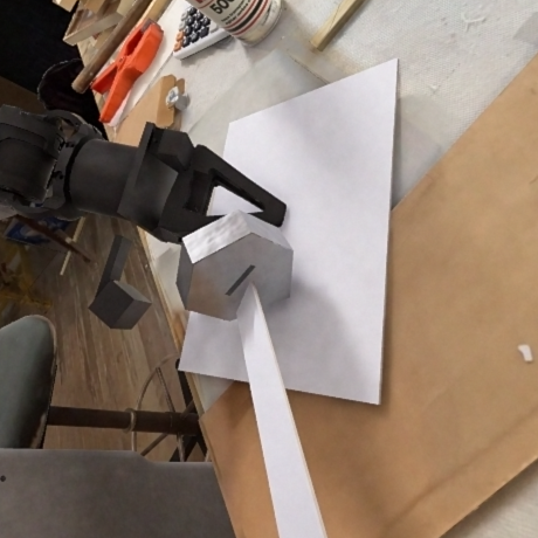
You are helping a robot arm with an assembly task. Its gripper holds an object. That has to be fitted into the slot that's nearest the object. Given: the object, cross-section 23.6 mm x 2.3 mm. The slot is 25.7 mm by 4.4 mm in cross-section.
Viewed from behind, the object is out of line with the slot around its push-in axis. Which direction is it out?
Counterclockwise
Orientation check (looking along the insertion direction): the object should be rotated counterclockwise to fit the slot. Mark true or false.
False
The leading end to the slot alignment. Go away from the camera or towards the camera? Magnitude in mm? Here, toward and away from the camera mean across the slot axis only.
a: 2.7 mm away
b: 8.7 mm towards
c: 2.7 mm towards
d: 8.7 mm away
b
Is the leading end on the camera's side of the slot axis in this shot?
no
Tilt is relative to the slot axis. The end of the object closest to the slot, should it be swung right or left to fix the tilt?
It should be swung left.
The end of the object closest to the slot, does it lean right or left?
It leans right.
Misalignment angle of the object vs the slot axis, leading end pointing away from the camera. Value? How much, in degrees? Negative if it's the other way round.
21
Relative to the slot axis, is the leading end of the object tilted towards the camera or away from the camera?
away
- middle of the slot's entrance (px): [240, 280]
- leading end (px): [245, 297]
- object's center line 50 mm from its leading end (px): [257, 350]
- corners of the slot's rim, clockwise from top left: [251, 264], [256, 266], [229, 295], [224, 294]
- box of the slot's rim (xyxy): [224, 264, 256, 295]
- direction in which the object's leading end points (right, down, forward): [-0.14, -0.32, 0.94]
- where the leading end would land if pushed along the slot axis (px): [241, 290]
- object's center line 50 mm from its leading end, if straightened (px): [279, 367]
